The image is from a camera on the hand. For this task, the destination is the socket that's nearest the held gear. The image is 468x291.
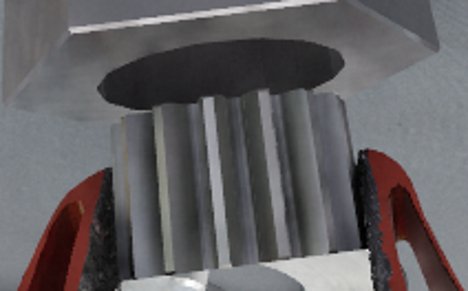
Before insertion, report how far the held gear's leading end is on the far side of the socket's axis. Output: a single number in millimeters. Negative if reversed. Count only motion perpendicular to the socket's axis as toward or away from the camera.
7
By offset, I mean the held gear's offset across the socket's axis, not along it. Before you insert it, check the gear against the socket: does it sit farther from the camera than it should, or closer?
Farther
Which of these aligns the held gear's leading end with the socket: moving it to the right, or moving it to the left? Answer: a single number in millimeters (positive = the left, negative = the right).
0
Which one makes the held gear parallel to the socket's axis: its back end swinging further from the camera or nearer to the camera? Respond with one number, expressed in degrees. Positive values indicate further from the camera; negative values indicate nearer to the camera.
-4
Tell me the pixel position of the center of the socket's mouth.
(222, 80)
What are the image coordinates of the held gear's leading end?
(228, 114)
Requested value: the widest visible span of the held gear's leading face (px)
236
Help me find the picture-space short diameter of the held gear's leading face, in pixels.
39
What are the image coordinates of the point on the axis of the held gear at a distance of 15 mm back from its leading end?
(237, 200)
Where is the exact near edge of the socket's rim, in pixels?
(218, 41)
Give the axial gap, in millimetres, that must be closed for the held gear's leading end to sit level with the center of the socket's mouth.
5 mm
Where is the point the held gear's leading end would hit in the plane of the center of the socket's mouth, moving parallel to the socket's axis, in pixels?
(225, 89)
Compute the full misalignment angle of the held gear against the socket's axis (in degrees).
4
